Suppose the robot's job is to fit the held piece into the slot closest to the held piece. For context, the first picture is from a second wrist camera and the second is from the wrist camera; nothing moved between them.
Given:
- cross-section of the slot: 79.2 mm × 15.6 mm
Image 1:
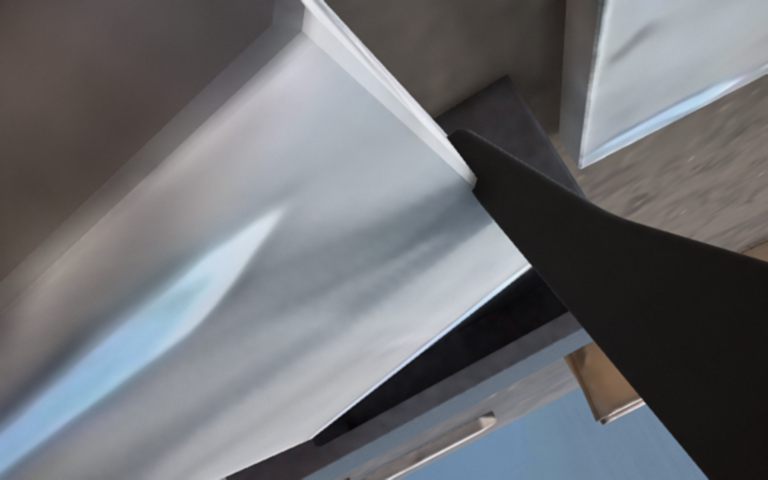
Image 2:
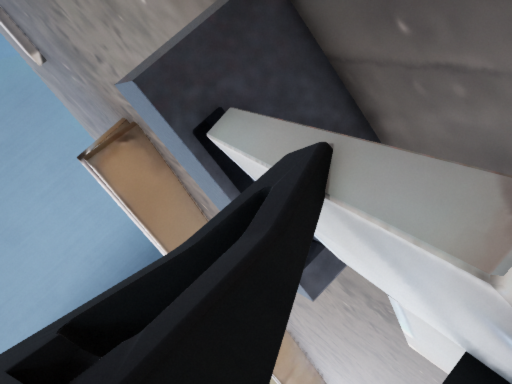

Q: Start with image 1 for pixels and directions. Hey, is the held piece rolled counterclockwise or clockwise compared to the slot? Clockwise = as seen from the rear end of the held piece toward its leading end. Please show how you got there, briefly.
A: Across its leading end, its midline runs from (391, 304) to (425, 350)
Matched to the slot, that would run from (394, 301) to (422, 352)
So it's rolled about 8° counterclockwise
=> counterclockwise

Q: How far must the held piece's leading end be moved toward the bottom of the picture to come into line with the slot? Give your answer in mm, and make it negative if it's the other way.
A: 4.2

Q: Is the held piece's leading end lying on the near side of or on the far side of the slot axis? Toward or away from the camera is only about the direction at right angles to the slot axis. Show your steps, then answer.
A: Image 1: leading end at (408, 327), slot at (430, 353)
Image 2: leading end at (287, 186), slot at (264, 192)
Let g be the gap along the axis, d the offset away from image 1's camera, and s the offset downward in image 1
s ≈ -4.2 mm
In image 1 it looks 7.3 mm out along the axis: 0.27 g + 0.96 d + 0.04 s = 7.3
In image 2 it looks 8.1 mm out along the axis: 0.46 g - 0.15 d - 0.88 s = 8.1
Solving: g = 11.1 mm, d = 4.7 mm
=> far side

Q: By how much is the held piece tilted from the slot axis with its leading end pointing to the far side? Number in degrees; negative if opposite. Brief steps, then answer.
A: Leading end at (408, 327)
50 mm back along its center line: (340, 334)
If it were straight, that would be at (333, 295)
The difference has a component of 19.6 px to the near side
At about 4.84 px/mm, that's 19.6 / 4.84 = 4.0 mm
Its rear end leans asin(4.0 / 50) = 5° that way, so its leading end points to the far side
=> 5

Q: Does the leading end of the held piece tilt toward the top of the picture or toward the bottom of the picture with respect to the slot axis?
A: up

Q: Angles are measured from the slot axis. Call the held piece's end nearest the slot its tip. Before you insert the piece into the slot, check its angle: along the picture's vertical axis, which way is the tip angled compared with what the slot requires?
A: Up
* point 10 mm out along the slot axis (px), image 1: (419, 349)
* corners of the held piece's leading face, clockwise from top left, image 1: (279, 393), (511, 207), (549, 254), (310, 440)
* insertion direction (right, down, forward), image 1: [0.32, 0.23, 0.92]
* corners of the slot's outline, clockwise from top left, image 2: (191, 131), (220, 105), (326, 245), (302, 270)
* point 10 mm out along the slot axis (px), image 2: (275, 196)
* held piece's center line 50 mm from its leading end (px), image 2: (342, 216)
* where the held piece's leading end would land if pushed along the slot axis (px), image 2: (274, 183)
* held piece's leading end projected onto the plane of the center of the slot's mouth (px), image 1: (420, 332)

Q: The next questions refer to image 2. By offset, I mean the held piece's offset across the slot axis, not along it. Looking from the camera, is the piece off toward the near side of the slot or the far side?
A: Far side

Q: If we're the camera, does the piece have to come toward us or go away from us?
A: toward us
